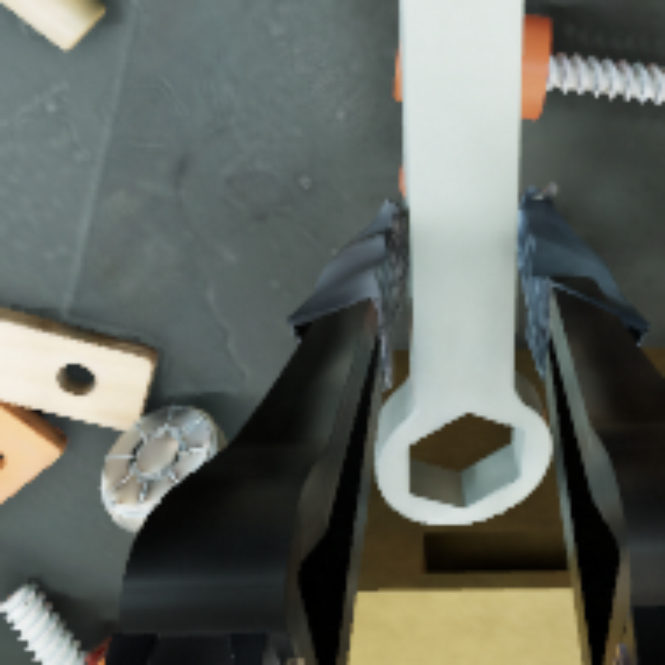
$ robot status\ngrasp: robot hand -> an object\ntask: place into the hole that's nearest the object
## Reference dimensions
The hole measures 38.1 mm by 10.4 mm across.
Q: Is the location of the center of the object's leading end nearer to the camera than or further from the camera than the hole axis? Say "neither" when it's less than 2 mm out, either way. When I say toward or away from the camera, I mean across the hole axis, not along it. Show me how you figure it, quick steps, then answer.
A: Leading end at (463, 504), hole at (503, 551)
Gap along the axis ≈ 20.7 mm
Pushed straight in, it lands at (464, 572)
Its miss has a component of 19.8 px nearer to the camera
Scale that way ≈ 3.9 px/mm
Offset = 19.8 / 3.9 = 5.1 mm
So: Nearer
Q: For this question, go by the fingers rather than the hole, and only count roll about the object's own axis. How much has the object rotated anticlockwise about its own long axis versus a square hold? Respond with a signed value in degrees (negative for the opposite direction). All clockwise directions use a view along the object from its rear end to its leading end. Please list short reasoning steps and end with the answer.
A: Across its leading end, its midline runs from (430, 510) to (495, 499)
Square in the fingers, that would run from (430, 505) to (496, 504)
So it's rolled about 10° anticlockwise
So: 10
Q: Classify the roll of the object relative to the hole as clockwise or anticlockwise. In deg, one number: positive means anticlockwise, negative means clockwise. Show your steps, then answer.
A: Across its leading end, its midline runs from (430, 510) to (495, 499)
Matched to the hole, that would run from (430, 505) to (496, 504)
So it's rolled about 10° anticlockwise
So: 10
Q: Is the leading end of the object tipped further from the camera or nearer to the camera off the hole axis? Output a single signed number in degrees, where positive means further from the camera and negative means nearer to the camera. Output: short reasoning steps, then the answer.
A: Leading end at (463, 504)
50 mm back along its center line: (461, 329)
If it were straight, that would be at (459, 320)
The difference has a component of 8.9 px nearer to the camera
At about 3.29 px/mm, that's 8.9 / 3.29 = 2.7 mm
Its rear end leans asin(2.7 / 50) = 3° that way, so its leading end points further from the camera
So: 3
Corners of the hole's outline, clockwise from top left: (423, 533), (581, 531), (585, 571), (420, 573)
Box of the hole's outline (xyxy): [420, 531, 585, 573]
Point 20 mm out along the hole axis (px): (503, 487)
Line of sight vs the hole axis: 39°
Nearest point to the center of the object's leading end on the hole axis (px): (503, 485)
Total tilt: 3°
